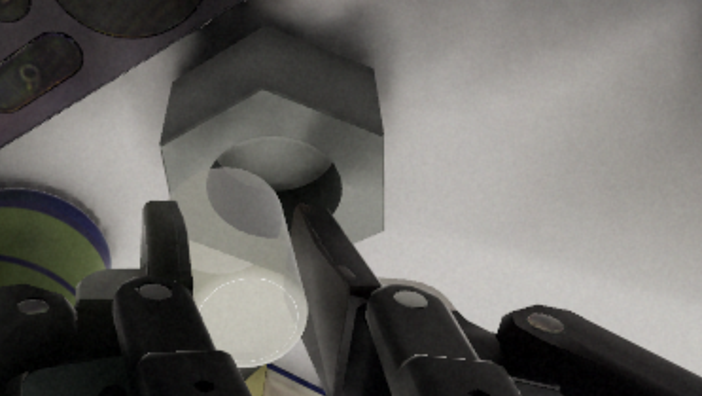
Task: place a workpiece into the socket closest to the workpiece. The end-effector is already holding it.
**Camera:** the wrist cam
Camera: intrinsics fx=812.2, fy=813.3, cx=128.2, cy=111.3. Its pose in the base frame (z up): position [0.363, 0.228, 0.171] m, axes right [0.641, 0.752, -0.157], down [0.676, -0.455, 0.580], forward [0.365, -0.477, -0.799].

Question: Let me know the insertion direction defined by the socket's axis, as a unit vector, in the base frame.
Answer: [0.00, 0.00, -1.00]

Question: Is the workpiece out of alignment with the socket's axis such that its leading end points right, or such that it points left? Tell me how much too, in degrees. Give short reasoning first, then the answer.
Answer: Leading end at (221, 221)
30 mm back along its center line: (243, 303)
If it were straight, that would be at (211, 330)
The difference has a component of 30.4 px right
At about 5.36 px/mm, that's 30.4 / 5.36 = 5.7 mm
Its back end leans asin(5.7 / 30) = 11° that way, so its leading end points left
Answer: left, 11°

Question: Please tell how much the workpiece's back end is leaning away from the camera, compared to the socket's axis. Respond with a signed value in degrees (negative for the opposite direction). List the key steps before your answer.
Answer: Leading end at (221, 221)
30 mm back along its center line: (243, 303)
If it were straight, that would be at (211, 330)
The difference has a component of 24.5 px towards the camera
At about 3.54 px/mm, that's 24.5 / 3.54 = 6.9 mm
Its back end leans asin(6.9 / 30) = 13° that way, so its leading end points away from the camera
Answer: -13

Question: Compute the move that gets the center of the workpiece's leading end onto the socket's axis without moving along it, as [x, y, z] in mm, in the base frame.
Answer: [6.8, 8.6, 0.0]

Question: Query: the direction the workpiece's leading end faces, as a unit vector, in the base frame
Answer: [0.07, -0.29, -0.95]

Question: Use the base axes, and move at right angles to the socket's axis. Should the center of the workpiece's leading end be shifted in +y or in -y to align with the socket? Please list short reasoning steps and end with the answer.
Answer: Move right ≈ 11.0 mm, along [0.62, 0.79, 0.00]
Move away from the camera ≈ 0.0 mm, along [0.79, -0.62, 0.00]
y: 11.0 × 0.79 + 0.0 × -0.62 = 8.7 mm
Answer: +y
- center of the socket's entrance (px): (273, 189)
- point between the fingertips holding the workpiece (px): (230, 244)
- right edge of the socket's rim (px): (341, 194)
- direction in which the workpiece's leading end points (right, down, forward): [-0.03, -0.38, 0.93]
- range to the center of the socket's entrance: 19.1 cm
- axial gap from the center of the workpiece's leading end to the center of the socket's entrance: 12.0 mm
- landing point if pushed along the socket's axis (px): (225, 186)
